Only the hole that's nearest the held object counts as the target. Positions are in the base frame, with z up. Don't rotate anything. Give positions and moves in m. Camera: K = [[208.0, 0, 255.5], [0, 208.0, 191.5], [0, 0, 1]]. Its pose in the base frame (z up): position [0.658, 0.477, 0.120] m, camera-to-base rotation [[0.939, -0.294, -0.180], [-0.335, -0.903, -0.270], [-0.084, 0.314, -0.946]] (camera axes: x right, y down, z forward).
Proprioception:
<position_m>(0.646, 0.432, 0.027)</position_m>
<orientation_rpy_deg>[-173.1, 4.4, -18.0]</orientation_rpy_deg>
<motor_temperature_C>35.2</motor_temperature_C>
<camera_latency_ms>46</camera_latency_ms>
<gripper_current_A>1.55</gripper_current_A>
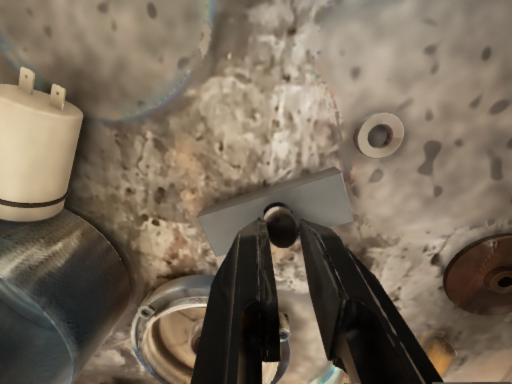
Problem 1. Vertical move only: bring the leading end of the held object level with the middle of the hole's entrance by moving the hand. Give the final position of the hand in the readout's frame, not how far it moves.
(0.646, 0.432, 0.023)
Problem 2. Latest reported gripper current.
1.55 A
